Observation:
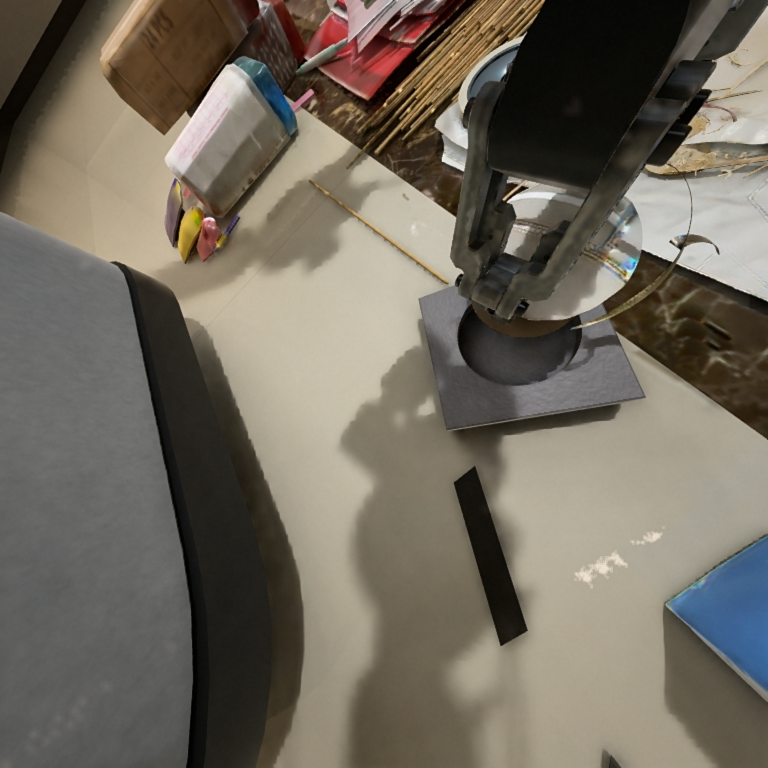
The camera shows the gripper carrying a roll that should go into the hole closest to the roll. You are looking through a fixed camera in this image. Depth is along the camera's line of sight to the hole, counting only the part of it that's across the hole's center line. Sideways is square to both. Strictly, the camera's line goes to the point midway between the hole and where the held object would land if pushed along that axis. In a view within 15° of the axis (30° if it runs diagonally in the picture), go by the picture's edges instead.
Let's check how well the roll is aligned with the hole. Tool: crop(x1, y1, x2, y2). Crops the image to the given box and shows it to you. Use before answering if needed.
crop(350, 60, 720, 430)
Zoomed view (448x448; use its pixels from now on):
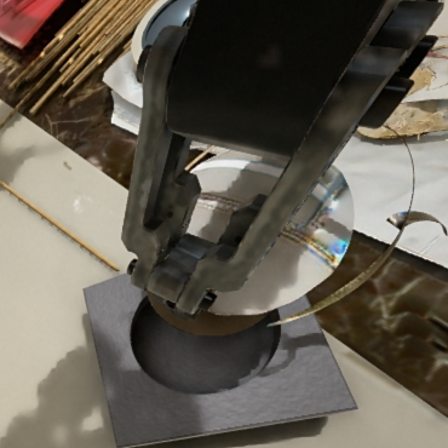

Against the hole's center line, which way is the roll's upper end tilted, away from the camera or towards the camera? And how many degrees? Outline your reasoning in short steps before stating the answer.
Leading end at (213, 272)
50 mm back along its center line: (253, 215)
If it were straight, that would be at (236, 202)
The difference has a component of 11.4 px towards the camera
At about 2.24 px/mm, that's 11.4 / 2.24 = 5.1 mm
Its upper end leans asin(5.1 / 50) = 6° that way, so its leading end points away from the camera
Answer: Towards, 6°

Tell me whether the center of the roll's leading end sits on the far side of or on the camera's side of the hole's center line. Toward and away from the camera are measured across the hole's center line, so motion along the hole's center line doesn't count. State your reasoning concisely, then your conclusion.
Leading end at (213, 272), hole at (198, 329)
Gap along the axis ≈ 8.3 mm
Pushed straight in, it lands at (210, 280)
Its miss has a component of 51.2 px away from the camera
Scale that way ≈ 1.58 px/mm
Offset = 51.2 / 1.58 = 32.4 mm
Answer: Far side

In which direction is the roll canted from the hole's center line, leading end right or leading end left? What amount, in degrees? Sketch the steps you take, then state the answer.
Leading end at (213, 272)
50 mm back along its center line: (253, 215)
If it were straight, that would be at (236, 202)
The difference has a component of 21.1 px right
At about 2.77 px/mm, that's 21.1 / 2.77 = 7.6 mm
Its upper end leans asin(7.6 / 50) = 9° that way, so its leading end points left
Answer: Left, 9°
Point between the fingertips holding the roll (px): (220, 261)
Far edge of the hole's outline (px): (219, 268)
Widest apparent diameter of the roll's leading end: 148 px
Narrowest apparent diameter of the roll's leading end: 124 px
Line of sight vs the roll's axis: 28°
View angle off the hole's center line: 24°
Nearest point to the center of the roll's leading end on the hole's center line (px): (200, 323)
